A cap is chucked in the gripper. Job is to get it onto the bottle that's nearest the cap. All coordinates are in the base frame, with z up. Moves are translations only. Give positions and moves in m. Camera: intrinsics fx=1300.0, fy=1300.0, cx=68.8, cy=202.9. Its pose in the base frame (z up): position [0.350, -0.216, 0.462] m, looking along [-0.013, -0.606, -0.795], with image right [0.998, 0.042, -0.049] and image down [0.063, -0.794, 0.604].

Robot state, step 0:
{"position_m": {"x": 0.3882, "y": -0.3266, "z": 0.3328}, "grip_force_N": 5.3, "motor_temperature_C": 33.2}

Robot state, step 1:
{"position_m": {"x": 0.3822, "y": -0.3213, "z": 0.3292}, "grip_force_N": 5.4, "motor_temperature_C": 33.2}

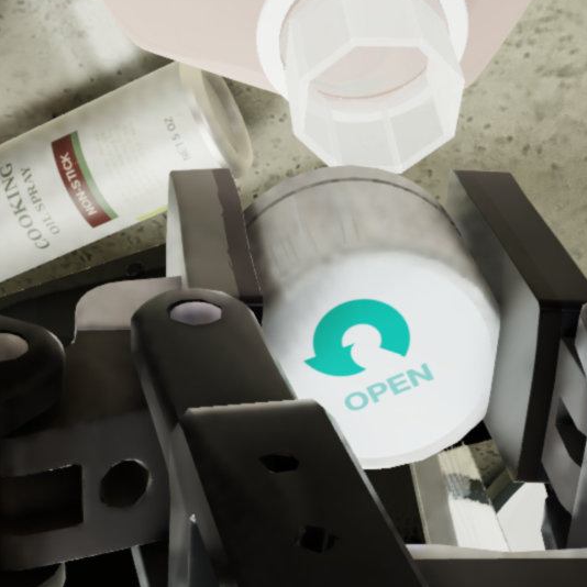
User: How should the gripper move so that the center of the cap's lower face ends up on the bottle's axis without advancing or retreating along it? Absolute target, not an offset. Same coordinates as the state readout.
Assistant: {"x": 0.3911, "y": -0.3172, "z": 0.3292}
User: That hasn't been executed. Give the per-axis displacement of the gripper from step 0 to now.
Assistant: {"x": -0.0060, "y": 0.0053, "z": -0.0036}
